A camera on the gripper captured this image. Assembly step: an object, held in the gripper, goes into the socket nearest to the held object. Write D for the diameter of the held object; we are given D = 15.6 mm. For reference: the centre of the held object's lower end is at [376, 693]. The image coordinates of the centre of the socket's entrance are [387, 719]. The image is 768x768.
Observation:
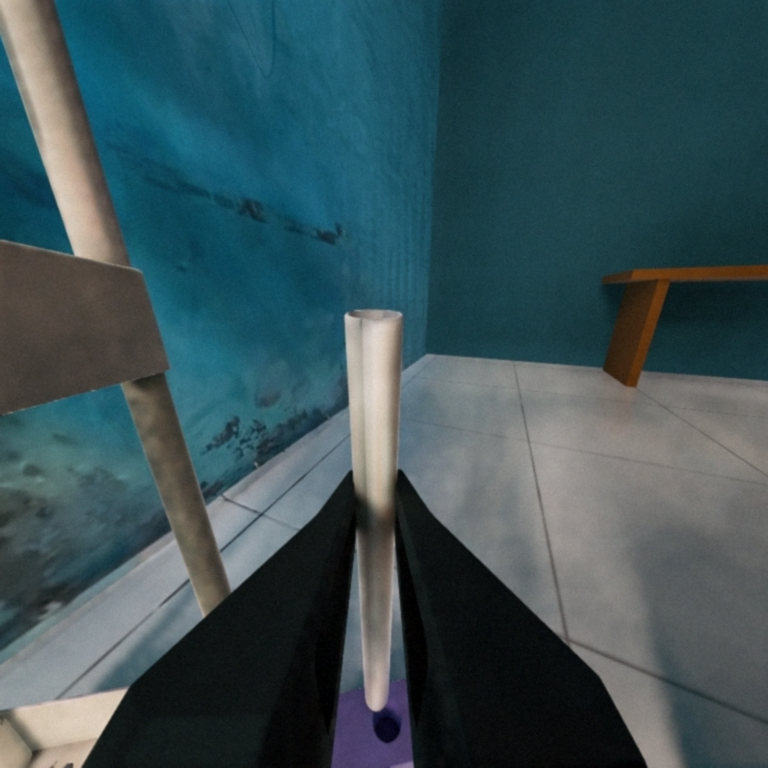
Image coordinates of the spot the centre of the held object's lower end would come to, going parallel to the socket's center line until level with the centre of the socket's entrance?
[377, 713]
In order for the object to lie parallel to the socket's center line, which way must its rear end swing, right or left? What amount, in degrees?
left, 1 degree
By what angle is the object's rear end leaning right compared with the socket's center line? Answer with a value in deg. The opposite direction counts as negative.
1
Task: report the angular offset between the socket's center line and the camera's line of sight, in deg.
19 degrees
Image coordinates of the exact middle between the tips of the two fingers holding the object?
[375, 481]
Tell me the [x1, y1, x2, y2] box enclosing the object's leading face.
[364, 676, 388, 711]
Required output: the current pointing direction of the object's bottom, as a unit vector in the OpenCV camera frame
[-0.01, 0.91, 0.42]
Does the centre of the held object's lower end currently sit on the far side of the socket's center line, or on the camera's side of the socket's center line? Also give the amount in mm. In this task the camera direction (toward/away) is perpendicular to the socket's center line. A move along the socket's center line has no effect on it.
far side, 3 mm
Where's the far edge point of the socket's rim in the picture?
[386, 697]
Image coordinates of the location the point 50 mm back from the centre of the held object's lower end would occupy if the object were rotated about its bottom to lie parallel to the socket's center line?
[375, 645]
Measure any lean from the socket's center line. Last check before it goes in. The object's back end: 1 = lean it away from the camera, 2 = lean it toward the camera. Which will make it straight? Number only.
1
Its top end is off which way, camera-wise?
Toward the camera.
